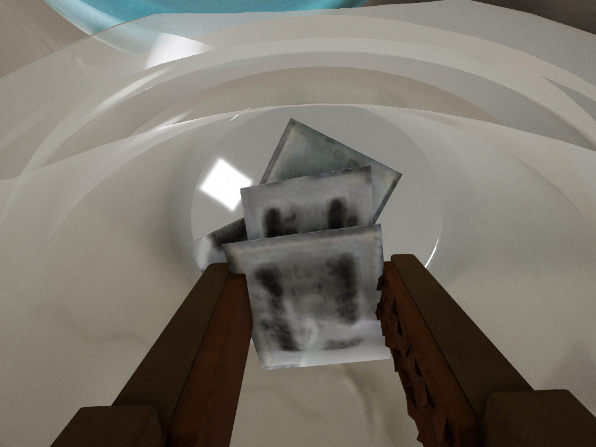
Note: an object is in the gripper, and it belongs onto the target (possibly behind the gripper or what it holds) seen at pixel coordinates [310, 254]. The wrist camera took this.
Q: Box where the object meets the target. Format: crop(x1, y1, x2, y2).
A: crop(160, 120, 400, 360)
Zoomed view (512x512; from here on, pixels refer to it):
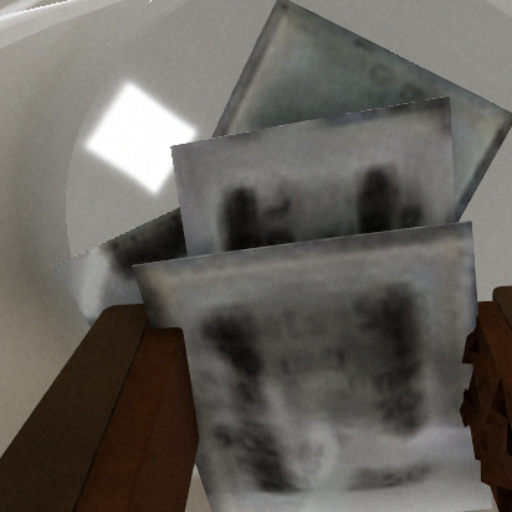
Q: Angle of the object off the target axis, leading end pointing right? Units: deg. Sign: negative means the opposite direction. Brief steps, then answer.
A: Leading end at [327, 383]
10 mm back along its center line: [331, 465]
If it were straight, that would be at [329, 451]
The difference has a component of 2.1 px right
At about 12.99 px/mm, that's 2.1 / 12.99 = 0.2 mm
Its back end leans asin(0.2 / 10) = 1° that way, so its leading end points left
Final answer: -1
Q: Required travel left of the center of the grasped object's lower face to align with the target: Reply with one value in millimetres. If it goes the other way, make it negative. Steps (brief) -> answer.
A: Leading end at [327, 383], target at [321, 286]
Gap along the axis ≈ 6.7 mm
Pushed straight on, it lands at [326, 347]
Its miss has a component of 3.6 px right
Scale that way ≈ 10.39 px/mm
Offset = 3.6 / 10.39 = 0.3 mm
Final answer: 0.3
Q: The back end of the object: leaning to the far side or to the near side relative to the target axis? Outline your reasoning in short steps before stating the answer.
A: Leading end at [327, 383]
10 mm back along its center line: [331, 465]
If it were straight, that would be at [329, 451]
The difference has a component of 15.2 px to the far side
At about 10.99 px/mm, that's 15.2 / 10.99 = 1.4 mm
Its back end leans asin(1.4 / 10) = 8° that way, so its leading end points to the near side
Final answer: far side
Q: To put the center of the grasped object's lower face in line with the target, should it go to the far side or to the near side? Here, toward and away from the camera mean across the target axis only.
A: near side
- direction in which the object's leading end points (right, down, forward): [0.01, -0.44, 0.90]
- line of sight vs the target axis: 23°
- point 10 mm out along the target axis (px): [322, 335]
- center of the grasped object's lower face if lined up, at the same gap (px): [322, 317]
